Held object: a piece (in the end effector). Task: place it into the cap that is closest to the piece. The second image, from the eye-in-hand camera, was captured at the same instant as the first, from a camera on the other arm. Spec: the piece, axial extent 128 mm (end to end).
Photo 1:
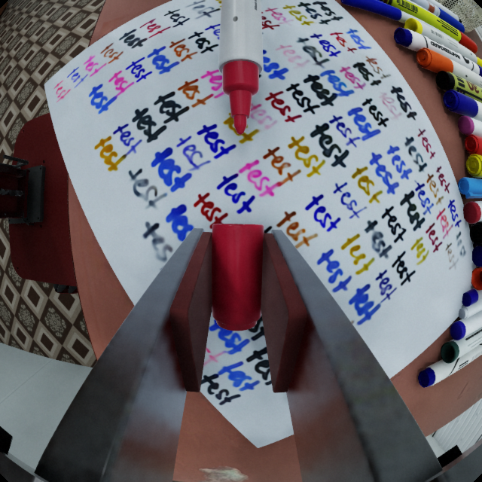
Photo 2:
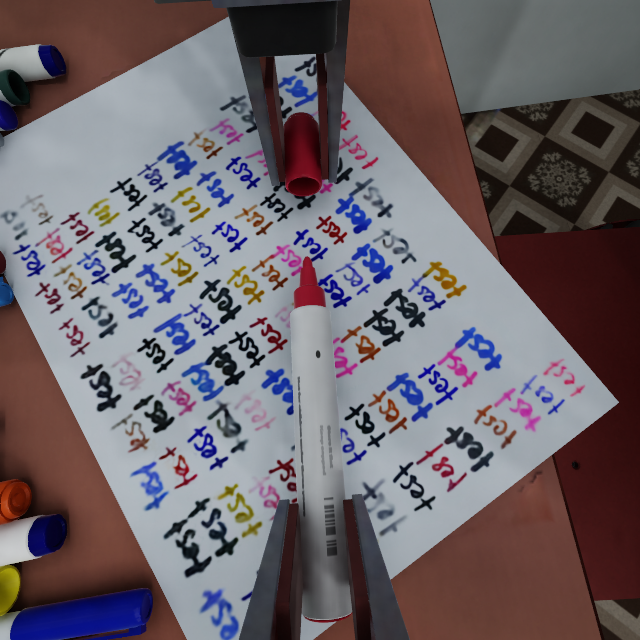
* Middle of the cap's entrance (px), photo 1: (238, 224)
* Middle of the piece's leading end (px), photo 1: (240, 135)
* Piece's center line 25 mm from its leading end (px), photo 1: (240, 73)
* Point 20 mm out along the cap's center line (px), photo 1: (239, 162)
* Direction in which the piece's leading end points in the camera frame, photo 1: [-0.01, 0.98, 0.22]
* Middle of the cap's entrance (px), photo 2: (303, 186)
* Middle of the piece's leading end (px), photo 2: (307, 256)
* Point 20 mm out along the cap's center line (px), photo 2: (305, 228)
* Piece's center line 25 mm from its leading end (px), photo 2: (310, 309)
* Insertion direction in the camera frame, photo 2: [-0.05, -0.97, 0.24]
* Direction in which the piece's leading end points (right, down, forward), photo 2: [-0.06, -0.93, 0.37]
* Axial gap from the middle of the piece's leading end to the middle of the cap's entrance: 31 mm
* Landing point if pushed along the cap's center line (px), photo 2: (304, 192)
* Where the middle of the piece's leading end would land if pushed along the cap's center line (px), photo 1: (238, 224)

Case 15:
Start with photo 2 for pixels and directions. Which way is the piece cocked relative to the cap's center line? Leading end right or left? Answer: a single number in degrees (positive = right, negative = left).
-1

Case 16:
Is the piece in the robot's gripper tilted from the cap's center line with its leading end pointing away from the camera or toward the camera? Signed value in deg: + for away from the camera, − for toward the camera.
8

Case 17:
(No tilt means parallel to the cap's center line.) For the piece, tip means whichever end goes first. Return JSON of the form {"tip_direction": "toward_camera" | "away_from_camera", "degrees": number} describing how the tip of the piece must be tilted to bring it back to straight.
{"tip_direction": "toward_camera", "degrees": 8}

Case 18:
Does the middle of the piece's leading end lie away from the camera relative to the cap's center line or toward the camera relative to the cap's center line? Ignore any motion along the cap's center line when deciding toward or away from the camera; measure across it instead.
Away

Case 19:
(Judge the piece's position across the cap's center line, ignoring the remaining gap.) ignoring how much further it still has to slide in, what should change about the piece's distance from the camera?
make it closer

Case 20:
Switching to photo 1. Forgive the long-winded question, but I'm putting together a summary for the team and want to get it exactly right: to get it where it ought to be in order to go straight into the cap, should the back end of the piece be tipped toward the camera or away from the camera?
Away

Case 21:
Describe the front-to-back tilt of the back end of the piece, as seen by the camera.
Leaning toward the camera
